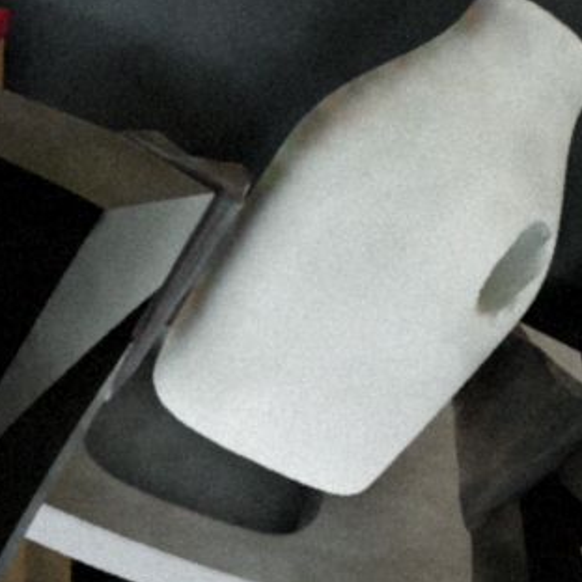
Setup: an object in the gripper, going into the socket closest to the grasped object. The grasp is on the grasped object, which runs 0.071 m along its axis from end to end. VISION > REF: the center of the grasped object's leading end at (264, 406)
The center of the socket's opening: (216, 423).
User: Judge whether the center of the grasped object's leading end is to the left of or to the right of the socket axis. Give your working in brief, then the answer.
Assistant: Leading end at (264, 406), socket at (216, 423)
Gap along the axis ≈ 7.8 mm
Pushed straight in, it lands at (251, 429)
Its miss has a component of 32.8 px right
Scale that way ≈ 5.75 px/mm
Offset = 32.8 / 5.75 = 5.7 mm
Answer: Right

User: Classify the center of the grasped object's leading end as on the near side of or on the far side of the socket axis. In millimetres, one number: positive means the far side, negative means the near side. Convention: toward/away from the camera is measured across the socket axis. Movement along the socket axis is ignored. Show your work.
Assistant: Leading end at (264, 406), socket at (216, 423)
Gap along the axis ≈ 7.8 mm
Pushed straight in, it lands at (251, 429)
Its miss has a component of 12.0 px to the far side
Scale that way ≈ 4.75 px/mm
Offset = 12.0 / 4.75 = 2.5 mm
Answer: 2.5

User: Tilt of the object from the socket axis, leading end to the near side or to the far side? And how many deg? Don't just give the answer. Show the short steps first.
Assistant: If it were straight, the object would be seen about 37° from end-on
It's seen about 57° from end-on
Its back end leans 57 - 37 = 20° to the far side, so its leading end points to the near side
Answer: 20° to the near side
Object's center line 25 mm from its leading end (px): (351, 290)
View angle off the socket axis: 33°
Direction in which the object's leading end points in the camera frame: [-0.56, 0.75, 0.36]
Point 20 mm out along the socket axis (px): (250, 356)
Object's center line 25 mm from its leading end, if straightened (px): (325, 310)
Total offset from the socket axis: 6.2 mm
